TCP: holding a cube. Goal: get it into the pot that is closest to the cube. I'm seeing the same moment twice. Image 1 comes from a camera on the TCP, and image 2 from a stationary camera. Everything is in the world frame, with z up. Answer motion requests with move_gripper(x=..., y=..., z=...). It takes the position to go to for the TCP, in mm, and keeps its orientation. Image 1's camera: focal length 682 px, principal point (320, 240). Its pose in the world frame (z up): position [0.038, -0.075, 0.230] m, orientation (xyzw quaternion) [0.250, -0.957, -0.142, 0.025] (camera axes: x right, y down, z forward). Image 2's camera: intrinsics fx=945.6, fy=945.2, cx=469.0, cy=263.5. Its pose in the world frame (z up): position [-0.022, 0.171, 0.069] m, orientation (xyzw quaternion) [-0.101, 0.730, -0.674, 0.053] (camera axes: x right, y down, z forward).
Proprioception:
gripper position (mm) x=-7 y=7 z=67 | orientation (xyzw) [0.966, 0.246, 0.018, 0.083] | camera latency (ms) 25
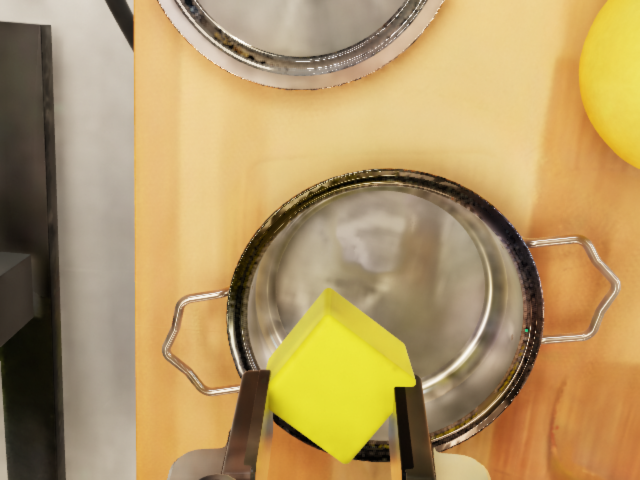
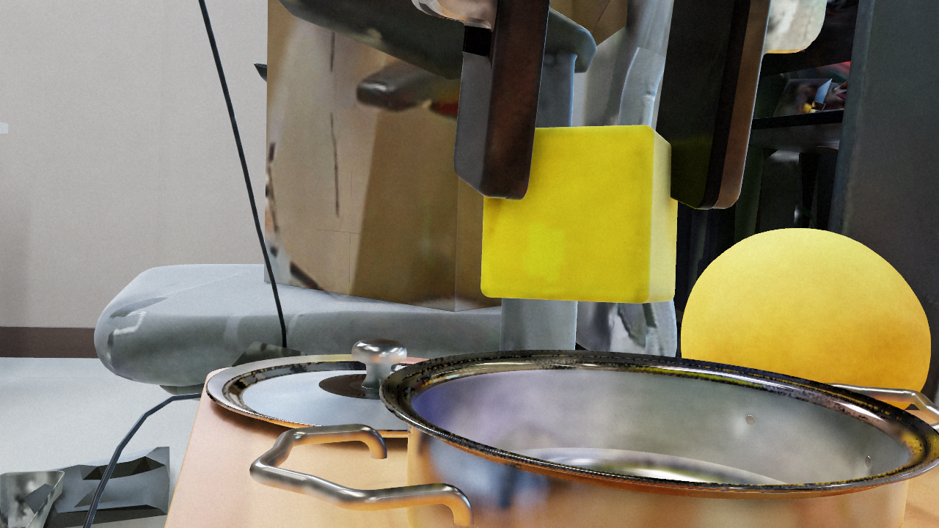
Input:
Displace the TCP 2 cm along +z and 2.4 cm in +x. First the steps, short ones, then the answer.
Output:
Now at x=-7 y=7 z=67
Move by x=24 y=0 z=20
x: -7 + 24 = 17
y: 7 + 0 = 7
z: 67 + 20 = 87
=> move_gripper(x=17, y=7, z=87)
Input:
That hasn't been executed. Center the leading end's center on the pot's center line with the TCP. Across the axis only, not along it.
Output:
move_gripper(x=-20, y=-1, z=67)
